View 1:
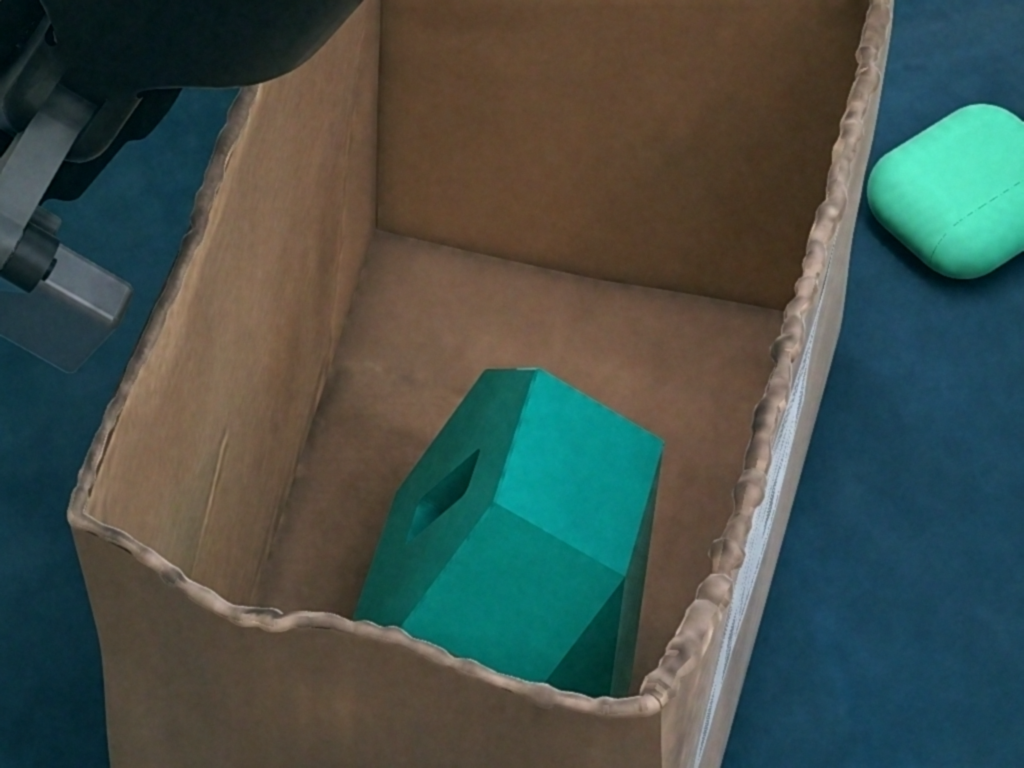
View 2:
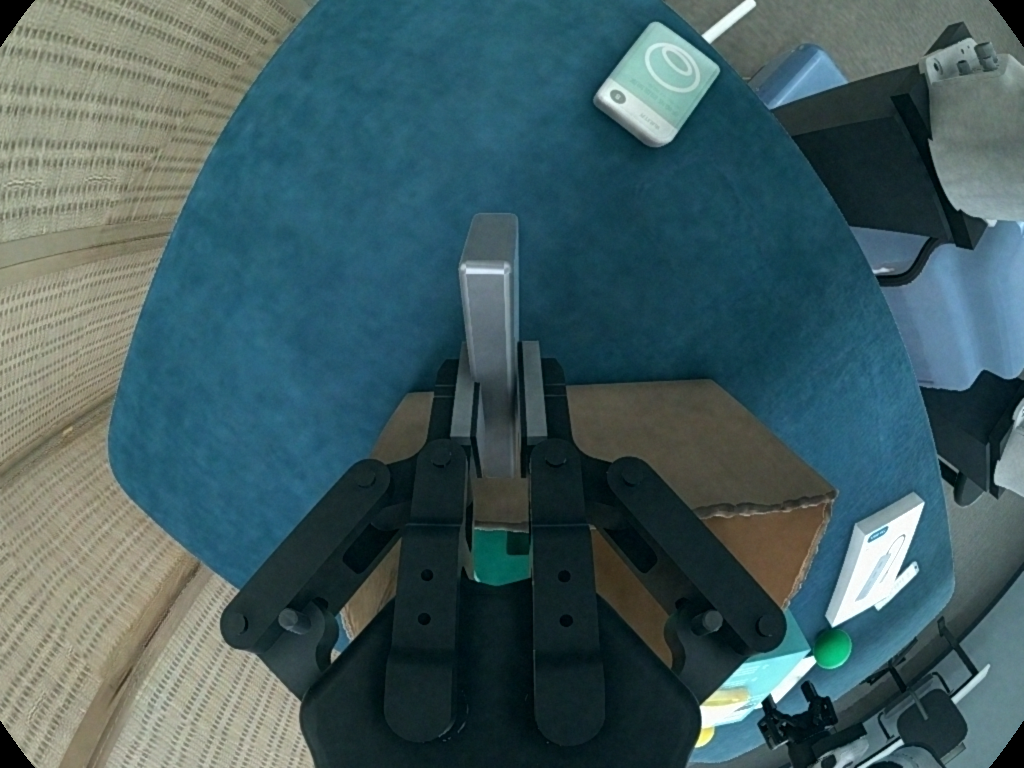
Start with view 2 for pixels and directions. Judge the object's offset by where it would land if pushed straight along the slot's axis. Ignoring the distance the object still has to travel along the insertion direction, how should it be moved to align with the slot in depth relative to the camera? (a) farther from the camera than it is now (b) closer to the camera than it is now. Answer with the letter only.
b

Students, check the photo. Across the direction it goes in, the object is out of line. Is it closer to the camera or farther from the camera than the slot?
Farther

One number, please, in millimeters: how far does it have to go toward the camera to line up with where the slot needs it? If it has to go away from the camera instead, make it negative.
+2 mm

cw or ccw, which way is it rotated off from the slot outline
cw

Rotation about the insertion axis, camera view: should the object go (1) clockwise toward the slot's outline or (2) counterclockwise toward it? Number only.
2

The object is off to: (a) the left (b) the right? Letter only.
a

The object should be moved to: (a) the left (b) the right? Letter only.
b

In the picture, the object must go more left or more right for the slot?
More right
